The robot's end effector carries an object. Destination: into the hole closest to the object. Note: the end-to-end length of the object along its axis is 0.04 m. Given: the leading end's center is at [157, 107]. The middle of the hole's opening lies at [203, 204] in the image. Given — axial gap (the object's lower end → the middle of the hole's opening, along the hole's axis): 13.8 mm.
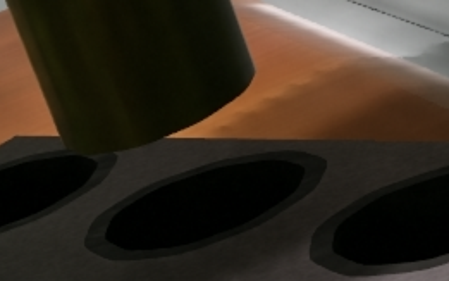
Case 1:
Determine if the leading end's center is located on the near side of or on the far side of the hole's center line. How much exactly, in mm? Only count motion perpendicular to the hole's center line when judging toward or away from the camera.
2.8 mm to the far side
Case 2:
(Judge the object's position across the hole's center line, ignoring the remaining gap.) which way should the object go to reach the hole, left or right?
right
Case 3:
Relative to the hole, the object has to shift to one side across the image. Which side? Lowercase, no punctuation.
right
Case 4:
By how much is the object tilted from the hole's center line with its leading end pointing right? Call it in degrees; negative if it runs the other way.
2
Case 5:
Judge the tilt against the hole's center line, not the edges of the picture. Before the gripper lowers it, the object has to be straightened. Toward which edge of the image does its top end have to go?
Right
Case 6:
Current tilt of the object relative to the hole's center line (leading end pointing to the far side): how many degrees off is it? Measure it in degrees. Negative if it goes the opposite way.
1
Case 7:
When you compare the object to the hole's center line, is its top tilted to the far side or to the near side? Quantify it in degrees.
1° to the near side
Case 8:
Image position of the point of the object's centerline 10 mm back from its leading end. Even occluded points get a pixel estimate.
[131, 38]
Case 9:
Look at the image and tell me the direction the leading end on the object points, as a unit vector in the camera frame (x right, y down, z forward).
[0.34, 0.86, 0.37]
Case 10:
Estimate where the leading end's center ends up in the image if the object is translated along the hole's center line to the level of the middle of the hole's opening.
[189, 202]
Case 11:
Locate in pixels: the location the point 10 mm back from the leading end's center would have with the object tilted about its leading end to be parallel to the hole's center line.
[134, 36]
